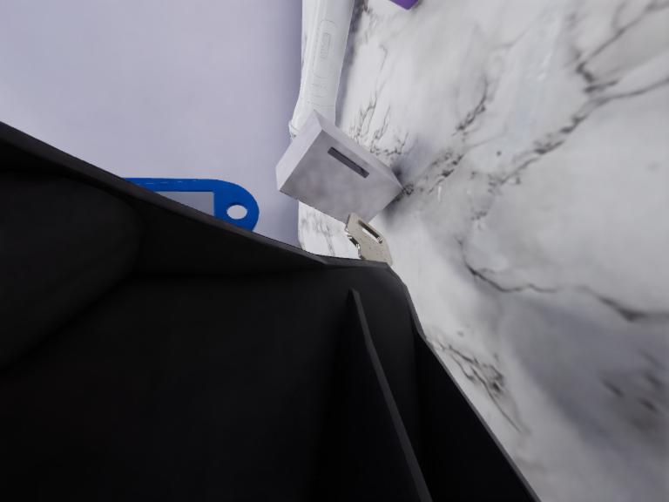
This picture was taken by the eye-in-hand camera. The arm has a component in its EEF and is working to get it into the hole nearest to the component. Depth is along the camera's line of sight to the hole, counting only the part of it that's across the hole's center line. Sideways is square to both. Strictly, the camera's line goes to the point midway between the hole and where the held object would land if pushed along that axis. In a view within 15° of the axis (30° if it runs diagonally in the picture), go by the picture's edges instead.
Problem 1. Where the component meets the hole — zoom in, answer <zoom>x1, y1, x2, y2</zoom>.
<zoom>270, 100, 480, 310</zoom>
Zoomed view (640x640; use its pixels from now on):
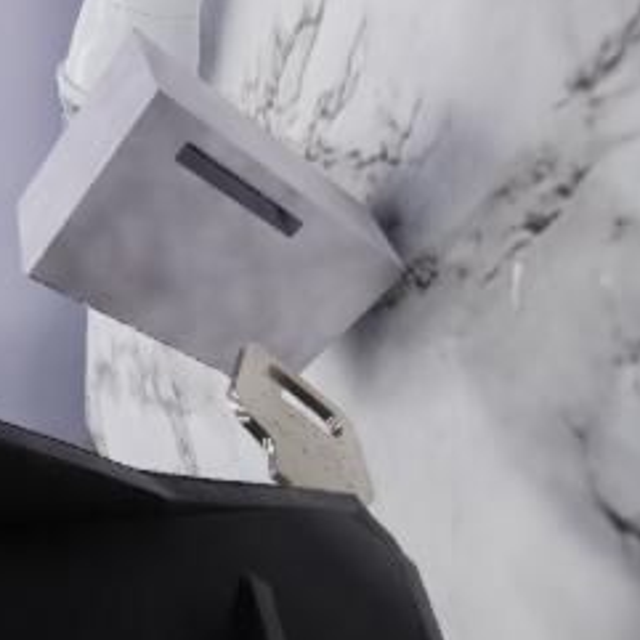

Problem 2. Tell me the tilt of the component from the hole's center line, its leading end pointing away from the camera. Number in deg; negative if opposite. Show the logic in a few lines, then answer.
Leading end at [298, 382]
20 mm back along its center line: [305, 467]
If it were straight, that would be at [342, 485]
The difference has a component of 24.7 px closer to the camera
At about 4.67 px/mm, that's 24.7 / 4.67 = 5.3 mm
Its tail end leans asin(5.3 / 20) = 15° that way, so its leading end points farther from the camera
Answer: 15

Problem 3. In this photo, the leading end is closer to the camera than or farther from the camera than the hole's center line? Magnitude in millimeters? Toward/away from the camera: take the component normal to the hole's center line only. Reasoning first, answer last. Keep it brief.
Leading end at [298, 382], hole at [242, 193]
Gap along the axis ≈ 33.4 mm
Pushed straight in, it lands at [244, 255]
Its miss has a component of 56.7 px farther from the camera
Scale that way ≈ 5.01 px/mm
Offset = 56.7 / 5.01 = 11.3 mm
Answer: farther, 11.3 mm

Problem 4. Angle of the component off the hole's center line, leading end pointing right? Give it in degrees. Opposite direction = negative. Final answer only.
9

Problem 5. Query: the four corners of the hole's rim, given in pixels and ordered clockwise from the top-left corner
[187, 140], [304, 223], [290, 238], [173, 159]

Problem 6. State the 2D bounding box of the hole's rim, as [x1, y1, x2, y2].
[173, 140, 304, 238]

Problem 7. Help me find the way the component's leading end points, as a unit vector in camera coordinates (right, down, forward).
[0.06, -0.61, 0.79]
